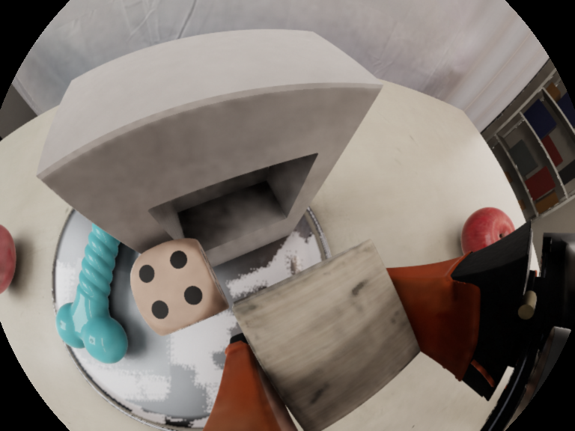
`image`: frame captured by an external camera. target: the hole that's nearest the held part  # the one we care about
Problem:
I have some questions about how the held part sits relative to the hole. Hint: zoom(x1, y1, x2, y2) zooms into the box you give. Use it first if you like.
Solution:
zoom(30, 50, 360, 380)
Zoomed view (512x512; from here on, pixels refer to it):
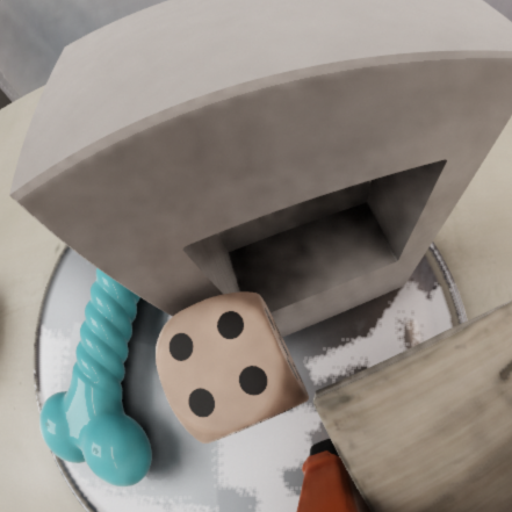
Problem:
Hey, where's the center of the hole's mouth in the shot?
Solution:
(324, 256)
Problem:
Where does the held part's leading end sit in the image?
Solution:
(403, 353)
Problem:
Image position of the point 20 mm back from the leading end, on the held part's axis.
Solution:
(437, 423)
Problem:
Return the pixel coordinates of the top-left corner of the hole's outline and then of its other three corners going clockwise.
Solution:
(181, 248), (448, 158), (398, 261), (250, 320)
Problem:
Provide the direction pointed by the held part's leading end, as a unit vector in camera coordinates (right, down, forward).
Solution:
[-0.43, -0.87, 0.24]
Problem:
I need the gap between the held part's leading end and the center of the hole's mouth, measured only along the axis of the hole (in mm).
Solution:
28.0
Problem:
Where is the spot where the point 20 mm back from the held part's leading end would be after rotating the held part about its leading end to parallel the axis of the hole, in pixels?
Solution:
(440, 423)
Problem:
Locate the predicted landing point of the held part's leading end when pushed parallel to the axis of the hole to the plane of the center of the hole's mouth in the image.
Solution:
(355, 257)
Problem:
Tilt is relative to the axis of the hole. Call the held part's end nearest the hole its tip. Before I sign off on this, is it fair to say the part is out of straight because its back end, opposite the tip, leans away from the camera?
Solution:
Yes
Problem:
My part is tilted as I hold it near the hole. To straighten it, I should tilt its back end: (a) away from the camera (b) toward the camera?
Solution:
b
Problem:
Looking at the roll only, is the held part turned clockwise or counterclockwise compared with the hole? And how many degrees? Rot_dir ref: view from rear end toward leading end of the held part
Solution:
2 deg clockwise
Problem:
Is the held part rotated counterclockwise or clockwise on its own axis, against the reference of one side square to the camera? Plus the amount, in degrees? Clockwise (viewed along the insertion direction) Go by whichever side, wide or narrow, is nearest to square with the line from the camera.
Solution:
15 deg clockwise
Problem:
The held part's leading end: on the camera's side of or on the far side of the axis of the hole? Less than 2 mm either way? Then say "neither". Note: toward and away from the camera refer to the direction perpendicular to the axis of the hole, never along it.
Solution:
far side
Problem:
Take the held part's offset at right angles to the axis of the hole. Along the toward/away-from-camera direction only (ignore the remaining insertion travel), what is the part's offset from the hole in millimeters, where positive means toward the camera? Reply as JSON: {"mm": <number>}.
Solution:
{"mm": -9.6}
